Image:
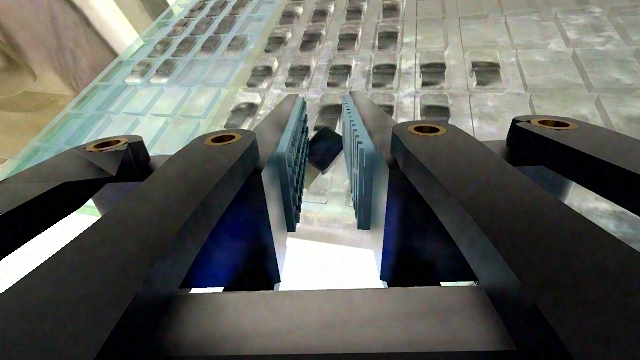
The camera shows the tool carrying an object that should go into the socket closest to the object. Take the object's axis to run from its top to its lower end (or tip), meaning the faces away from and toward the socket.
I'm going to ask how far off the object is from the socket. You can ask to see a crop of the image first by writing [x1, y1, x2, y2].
[270, 130, 380, 240]
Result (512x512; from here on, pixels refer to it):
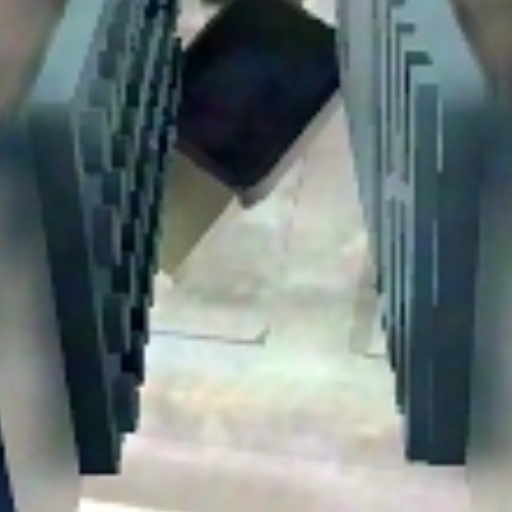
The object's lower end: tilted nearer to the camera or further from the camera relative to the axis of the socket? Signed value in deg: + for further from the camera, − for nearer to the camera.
15
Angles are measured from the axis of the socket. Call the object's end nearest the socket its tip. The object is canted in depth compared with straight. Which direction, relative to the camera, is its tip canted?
Away from the camera
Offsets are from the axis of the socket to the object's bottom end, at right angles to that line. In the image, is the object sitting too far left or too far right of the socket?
Right
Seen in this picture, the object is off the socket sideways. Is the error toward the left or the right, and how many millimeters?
Toward the right, 2.5 mm
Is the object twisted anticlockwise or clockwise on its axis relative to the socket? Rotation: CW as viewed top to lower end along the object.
clockwise
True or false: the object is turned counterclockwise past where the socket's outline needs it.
False
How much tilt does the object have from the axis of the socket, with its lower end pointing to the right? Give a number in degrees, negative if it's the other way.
-2
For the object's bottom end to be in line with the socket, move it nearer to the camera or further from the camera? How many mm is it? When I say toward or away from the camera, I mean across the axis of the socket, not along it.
0.6 mm further
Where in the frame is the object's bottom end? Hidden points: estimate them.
x=220, y=146
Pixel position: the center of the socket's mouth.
x=206, y=183
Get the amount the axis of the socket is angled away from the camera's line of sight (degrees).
37
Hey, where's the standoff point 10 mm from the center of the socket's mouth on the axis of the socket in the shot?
x=187, y=124
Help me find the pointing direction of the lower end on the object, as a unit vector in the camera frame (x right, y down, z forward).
[0.06, 0.32, 0.95]
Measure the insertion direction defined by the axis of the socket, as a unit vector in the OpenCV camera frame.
[0.16, 0.54, 0.83]
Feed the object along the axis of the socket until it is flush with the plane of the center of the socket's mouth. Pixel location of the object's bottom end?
x=230, y=181
